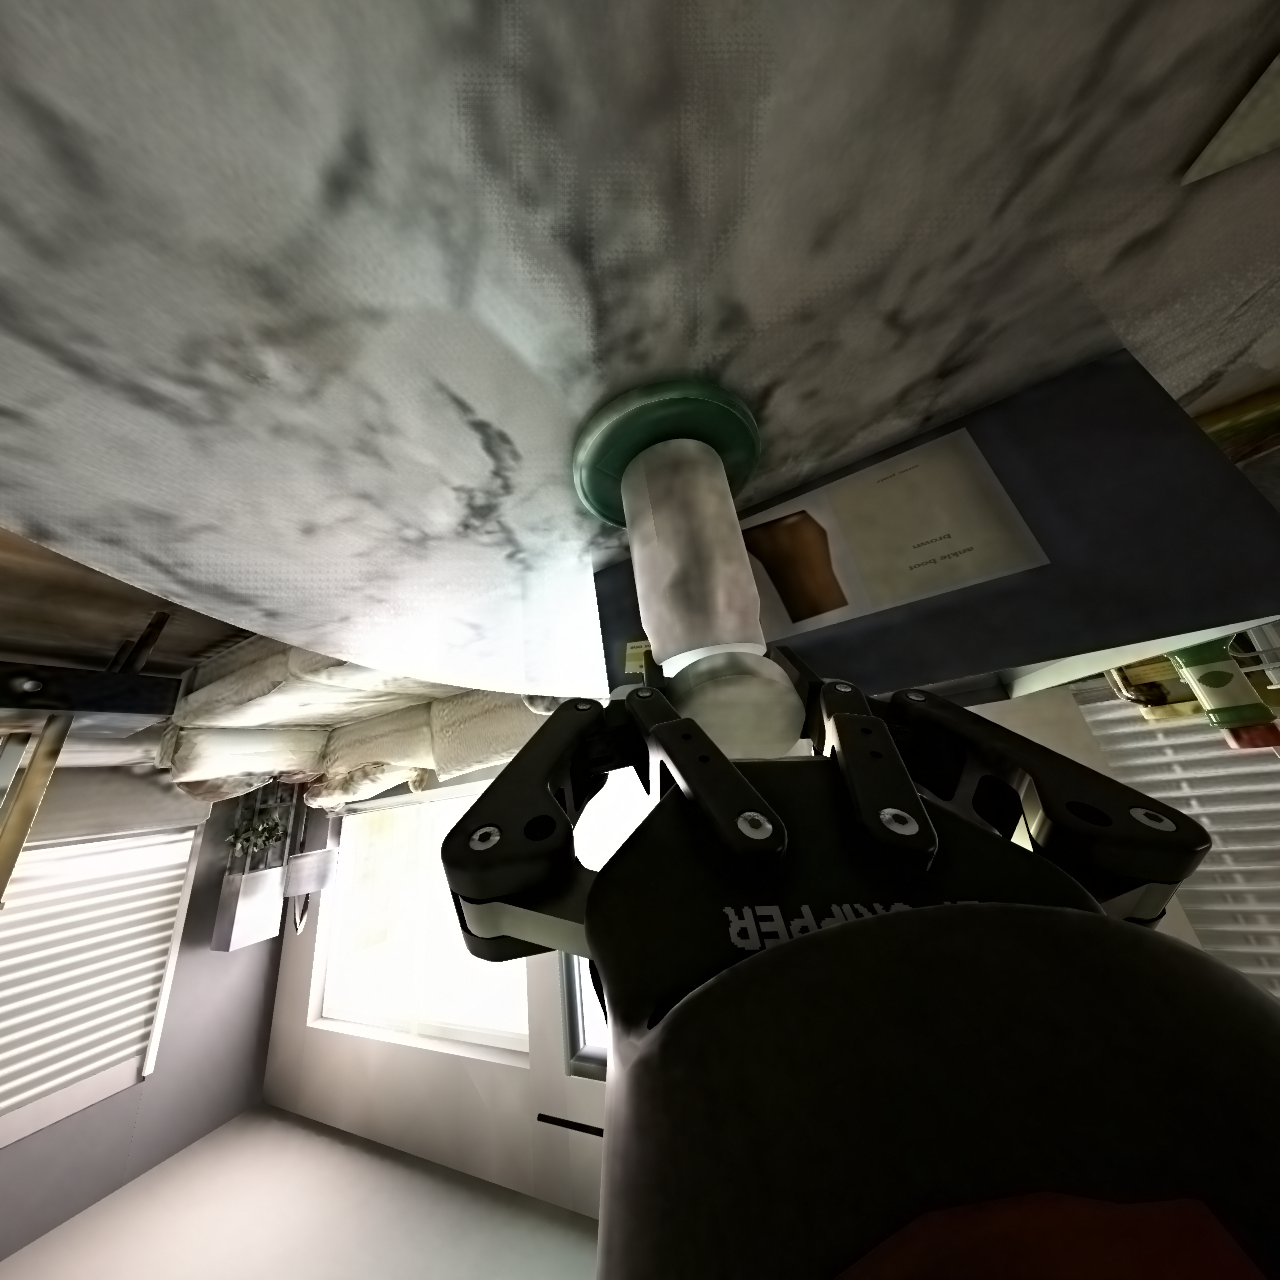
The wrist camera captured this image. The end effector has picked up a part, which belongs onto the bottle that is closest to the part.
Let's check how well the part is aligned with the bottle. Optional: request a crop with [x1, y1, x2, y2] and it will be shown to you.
[580, 580, 830, 830]
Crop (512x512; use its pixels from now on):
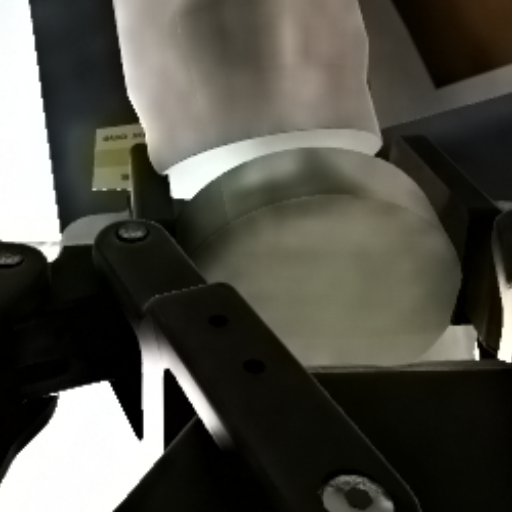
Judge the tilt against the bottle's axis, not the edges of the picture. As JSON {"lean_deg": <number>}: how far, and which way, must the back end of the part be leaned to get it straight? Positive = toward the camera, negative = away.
{"lean_deg": -38}
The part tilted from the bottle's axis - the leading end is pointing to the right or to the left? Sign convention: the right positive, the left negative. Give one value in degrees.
-3
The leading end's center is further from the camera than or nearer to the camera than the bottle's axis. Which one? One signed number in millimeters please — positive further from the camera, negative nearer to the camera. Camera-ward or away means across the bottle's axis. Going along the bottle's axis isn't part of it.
0
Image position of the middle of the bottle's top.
(266, 168)
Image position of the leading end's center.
(298, 257)
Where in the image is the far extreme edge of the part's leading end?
(321, 344)
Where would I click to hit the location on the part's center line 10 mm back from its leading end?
(310, 297)
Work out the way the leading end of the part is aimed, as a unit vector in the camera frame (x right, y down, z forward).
[-0.02, -0.55, 0.84]
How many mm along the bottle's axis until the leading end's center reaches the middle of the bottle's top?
18 mm
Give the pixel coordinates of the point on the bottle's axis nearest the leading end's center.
(285, 259)
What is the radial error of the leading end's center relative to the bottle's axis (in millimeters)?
2 mm
